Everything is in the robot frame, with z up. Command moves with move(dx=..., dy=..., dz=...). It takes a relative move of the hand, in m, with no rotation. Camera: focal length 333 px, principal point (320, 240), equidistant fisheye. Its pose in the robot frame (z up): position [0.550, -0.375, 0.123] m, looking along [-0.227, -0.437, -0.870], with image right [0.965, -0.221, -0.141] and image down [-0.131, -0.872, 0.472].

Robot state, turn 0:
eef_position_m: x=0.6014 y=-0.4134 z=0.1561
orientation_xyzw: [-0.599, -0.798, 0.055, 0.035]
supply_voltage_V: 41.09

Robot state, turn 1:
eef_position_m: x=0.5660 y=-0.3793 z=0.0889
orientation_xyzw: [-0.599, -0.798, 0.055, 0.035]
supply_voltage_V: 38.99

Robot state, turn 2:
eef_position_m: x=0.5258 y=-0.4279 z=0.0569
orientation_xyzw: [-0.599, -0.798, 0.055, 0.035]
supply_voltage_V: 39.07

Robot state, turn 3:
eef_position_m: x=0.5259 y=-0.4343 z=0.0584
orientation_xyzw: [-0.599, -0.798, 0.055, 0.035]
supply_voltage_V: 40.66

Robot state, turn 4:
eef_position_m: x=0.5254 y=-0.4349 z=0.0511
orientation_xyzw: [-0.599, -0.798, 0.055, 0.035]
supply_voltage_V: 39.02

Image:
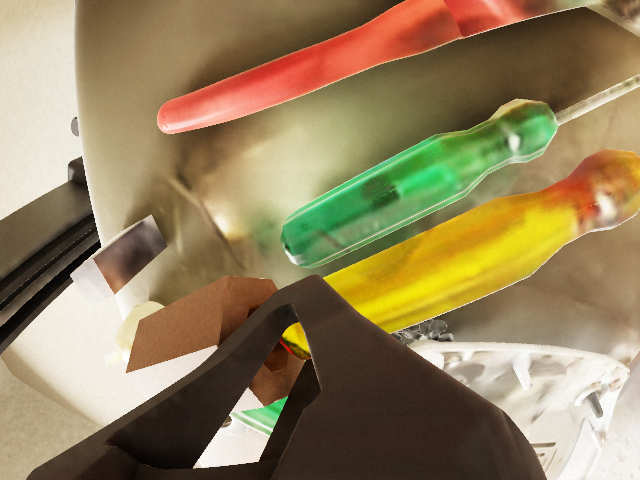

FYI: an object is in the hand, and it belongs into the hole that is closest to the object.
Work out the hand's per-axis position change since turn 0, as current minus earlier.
x=-0.0760 y=-0.0215 z=-0.1050

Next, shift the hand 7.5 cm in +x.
move(dx=0.0750, dy=0.0000, dz=0.0000)
